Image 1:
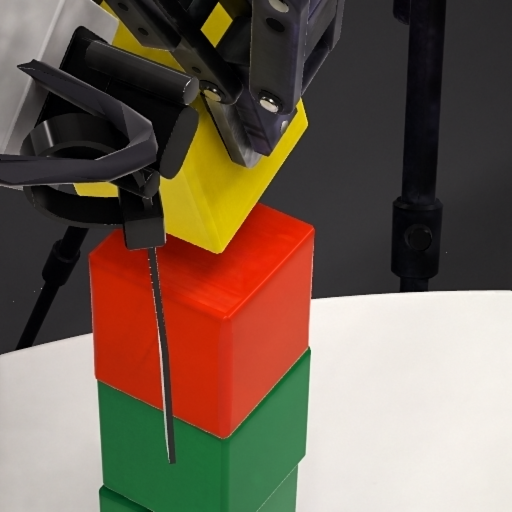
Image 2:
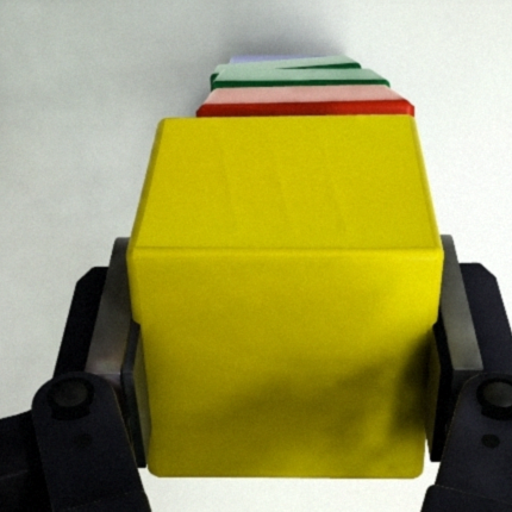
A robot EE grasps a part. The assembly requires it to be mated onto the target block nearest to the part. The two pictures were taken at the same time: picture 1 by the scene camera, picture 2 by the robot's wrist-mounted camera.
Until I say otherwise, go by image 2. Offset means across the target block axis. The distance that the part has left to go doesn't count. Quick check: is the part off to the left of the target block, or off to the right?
It's off to the left.

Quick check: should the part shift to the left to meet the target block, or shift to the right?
It should shift to the right.

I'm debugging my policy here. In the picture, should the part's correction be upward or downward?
Downward

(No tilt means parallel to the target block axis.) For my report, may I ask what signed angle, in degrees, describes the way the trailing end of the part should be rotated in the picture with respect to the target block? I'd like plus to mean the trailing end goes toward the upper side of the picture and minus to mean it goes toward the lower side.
+20°
